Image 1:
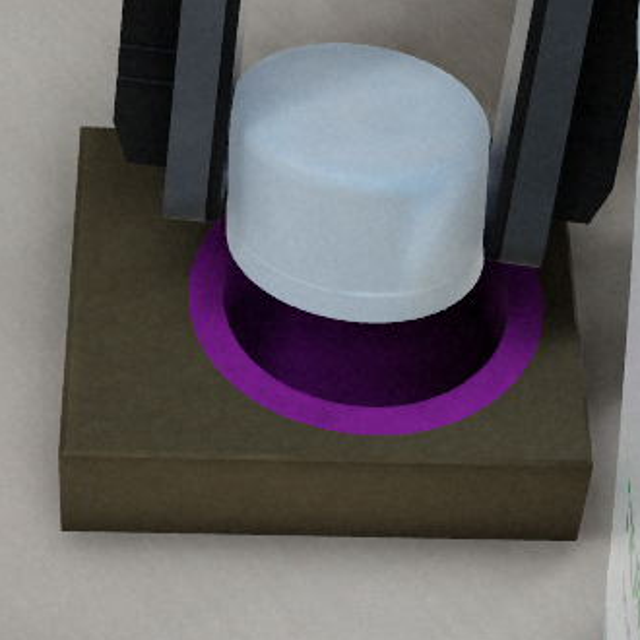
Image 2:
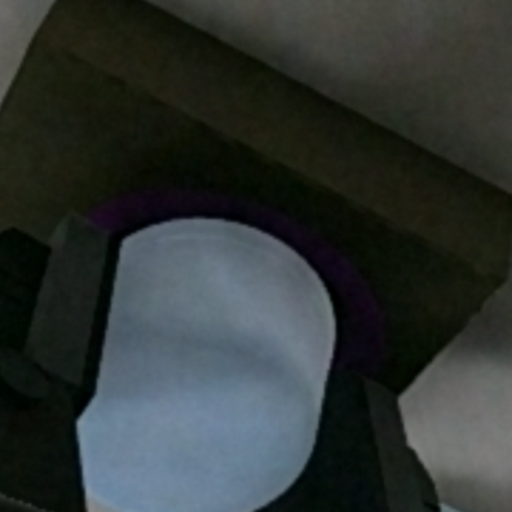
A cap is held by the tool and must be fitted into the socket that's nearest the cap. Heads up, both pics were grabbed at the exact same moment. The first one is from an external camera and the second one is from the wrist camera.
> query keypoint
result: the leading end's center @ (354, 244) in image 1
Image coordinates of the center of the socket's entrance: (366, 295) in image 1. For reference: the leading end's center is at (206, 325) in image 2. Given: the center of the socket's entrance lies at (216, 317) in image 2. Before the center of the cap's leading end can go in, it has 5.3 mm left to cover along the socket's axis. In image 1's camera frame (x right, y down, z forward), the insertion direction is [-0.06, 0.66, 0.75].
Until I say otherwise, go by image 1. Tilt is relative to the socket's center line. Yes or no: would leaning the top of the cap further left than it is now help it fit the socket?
yes
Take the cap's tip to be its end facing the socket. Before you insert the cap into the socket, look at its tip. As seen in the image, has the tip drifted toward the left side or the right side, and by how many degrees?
The left side, 2 degrees
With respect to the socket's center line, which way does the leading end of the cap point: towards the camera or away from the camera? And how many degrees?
towards, 13°
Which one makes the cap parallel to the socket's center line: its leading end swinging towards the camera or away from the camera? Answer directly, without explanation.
away
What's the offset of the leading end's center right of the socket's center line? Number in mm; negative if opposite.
-2
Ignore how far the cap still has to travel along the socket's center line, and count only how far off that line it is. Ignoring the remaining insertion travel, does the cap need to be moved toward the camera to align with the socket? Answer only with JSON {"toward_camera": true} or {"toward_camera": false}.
{"toward_camera": true}
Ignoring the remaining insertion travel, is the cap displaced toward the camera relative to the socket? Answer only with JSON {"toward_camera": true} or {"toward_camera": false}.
{"toward_camera": false}
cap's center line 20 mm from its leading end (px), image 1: (375, 109)
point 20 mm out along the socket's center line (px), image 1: (377, 187)
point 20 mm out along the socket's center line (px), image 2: (175, 439)
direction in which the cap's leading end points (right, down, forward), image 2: [0.06, -0.46, 0.89]
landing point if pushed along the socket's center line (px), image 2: (216, 295)
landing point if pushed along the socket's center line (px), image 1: (351, 272)
